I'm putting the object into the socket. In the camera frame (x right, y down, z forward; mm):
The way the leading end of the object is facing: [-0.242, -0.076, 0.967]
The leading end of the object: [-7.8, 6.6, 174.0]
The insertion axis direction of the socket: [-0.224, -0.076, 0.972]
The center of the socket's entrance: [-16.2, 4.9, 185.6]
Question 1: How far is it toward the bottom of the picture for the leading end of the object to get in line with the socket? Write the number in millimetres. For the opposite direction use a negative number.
-1
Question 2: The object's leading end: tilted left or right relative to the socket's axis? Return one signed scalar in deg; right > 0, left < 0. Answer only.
-1
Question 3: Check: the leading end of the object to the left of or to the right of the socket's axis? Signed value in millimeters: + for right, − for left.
6
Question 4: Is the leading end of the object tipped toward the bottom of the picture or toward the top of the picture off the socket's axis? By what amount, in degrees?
0 deg
